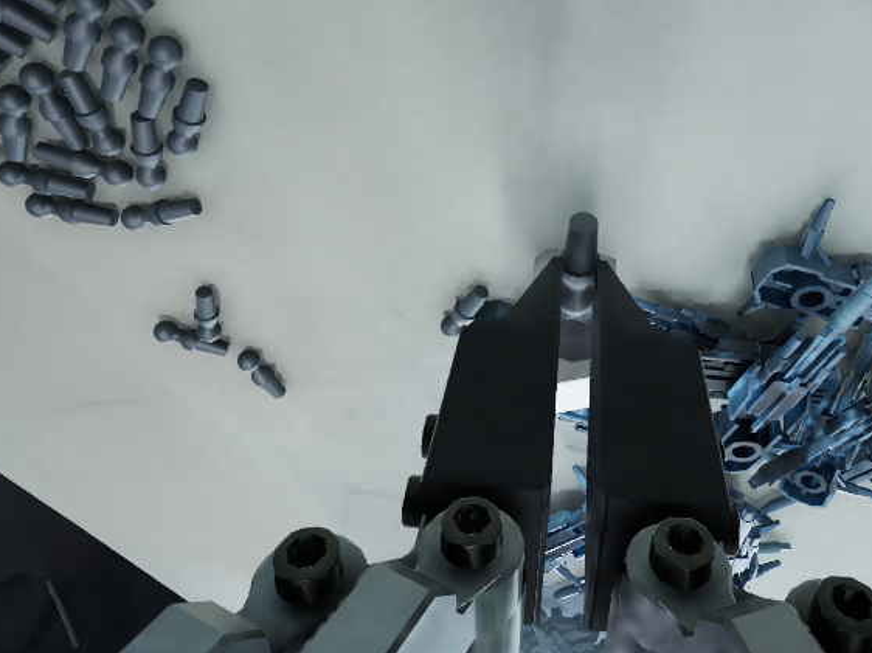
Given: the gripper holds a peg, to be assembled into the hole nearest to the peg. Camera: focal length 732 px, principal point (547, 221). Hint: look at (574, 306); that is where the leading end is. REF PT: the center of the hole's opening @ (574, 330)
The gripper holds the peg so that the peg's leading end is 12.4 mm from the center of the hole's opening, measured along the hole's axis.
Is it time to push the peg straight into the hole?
Not yet. Swing the peg's rear end 18° towards the camera, pivoting on its leading end. Then guide it straight in.
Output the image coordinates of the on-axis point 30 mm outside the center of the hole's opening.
(581, 278)
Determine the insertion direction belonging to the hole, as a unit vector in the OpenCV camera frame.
[-0.01, 0.41, 0.91]
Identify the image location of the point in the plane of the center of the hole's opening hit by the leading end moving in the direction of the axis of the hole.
(572, 325)
